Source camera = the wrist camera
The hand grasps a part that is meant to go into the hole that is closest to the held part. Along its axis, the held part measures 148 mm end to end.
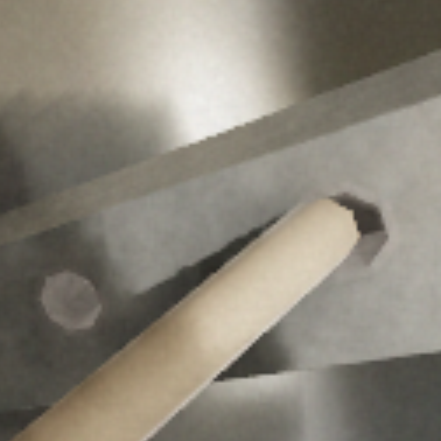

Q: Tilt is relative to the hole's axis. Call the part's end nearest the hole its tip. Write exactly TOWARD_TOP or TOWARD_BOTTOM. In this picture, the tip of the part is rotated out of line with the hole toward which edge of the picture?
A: TOWARD_TOP
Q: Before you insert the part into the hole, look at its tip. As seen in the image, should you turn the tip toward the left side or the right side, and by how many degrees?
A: The left side, 7 degrees
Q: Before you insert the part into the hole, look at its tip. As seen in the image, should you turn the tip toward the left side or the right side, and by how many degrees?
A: The left side, 7 degrees
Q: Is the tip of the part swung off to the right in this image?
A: Yes.
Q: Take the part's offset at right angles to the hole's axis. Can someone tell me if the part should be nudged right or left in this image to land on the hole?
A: It should be nudged right.
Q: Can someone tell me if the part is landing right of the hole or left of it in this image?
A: It's landing left of it.
